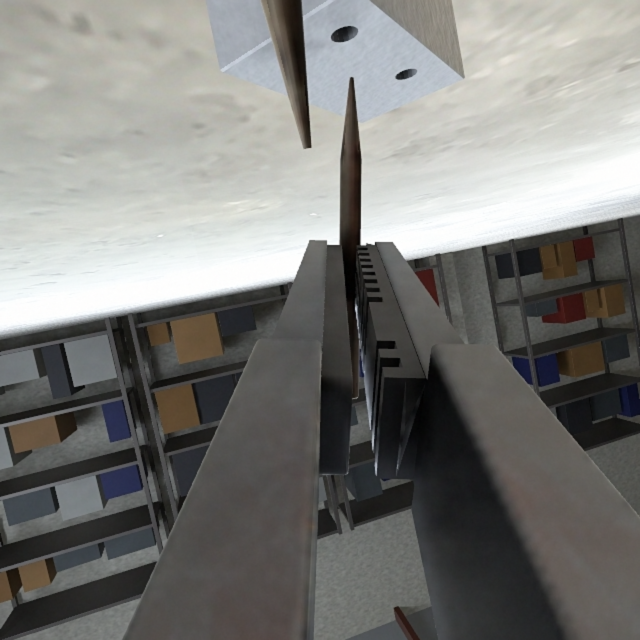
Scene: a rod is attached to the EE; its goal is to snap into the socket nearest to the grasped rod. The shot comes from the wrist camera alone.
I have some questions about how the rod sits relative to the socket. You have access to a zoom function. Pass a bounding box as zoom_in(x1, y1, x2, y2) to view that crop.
zoom_in(240, 20, 520, 300)
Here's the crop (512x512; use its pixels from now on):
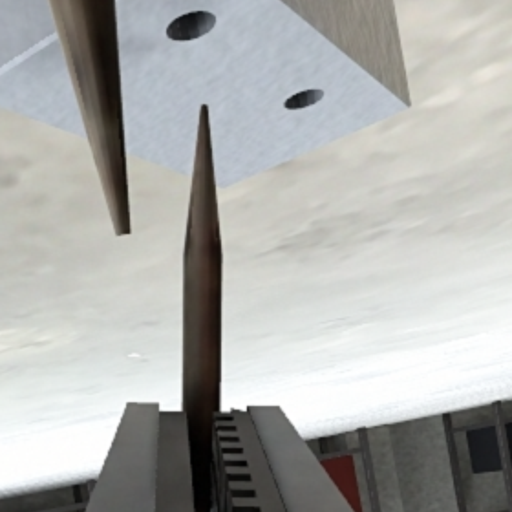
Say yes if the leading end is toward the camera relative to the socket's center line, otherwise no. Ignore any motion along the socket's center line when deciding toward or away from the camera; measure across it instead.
No
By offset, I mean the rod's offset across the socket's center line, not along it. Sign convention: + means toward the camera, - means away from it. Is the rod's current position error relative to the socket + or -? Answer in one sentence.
The error is -.
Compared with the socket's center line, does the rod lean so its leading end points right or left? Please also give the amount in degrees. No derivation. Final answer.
Right, 11.5°
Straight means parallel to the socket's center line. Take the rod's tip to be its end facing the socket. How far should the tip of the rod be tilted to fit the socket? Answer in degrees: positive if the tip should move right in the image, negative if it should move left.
-11.5°
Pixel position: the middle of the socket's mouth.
[191, 26]
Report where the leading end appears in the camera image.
[204, 105]
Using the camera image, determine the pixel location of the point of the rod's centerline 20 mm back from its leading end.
[202, 291]
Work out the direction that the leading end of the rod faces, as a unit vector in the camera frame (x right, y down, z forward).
[0.01, -1.00, -0.07]
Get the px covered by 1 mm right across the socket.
9.7
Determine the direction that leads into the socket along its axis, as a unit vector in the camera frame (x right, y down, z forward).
[-0.20, -0.98, -0.07]
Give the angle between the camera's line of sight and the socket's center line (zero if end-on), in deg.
63.3°
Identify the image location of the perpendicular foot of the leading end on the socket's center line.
[203, 92]
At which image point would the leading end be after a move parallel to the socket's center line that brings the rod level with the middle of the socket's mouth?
[192, 42]
